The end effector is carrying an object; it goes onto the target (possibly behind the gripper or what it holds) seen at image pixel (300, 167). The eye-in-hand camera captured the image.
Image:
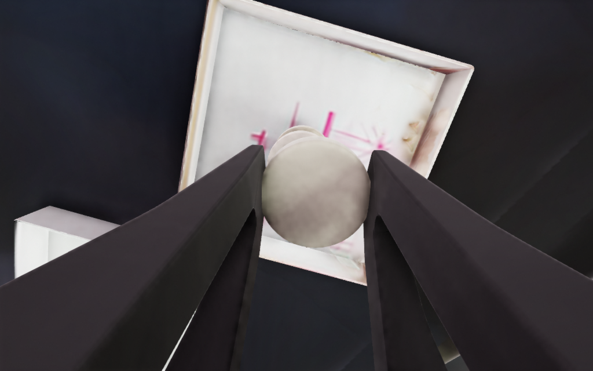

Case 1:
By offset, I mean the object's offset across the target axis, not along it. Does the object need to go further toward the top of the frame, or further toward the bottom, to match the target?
Further toward the bottom
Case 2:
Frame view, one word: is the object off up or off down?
up
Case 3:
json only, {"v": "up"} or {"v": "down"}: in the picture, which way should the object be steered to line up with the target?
{"v": "down"}
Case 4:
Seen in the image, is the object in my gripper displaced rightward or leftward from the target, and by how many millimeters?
Rightward, 4.9 mm
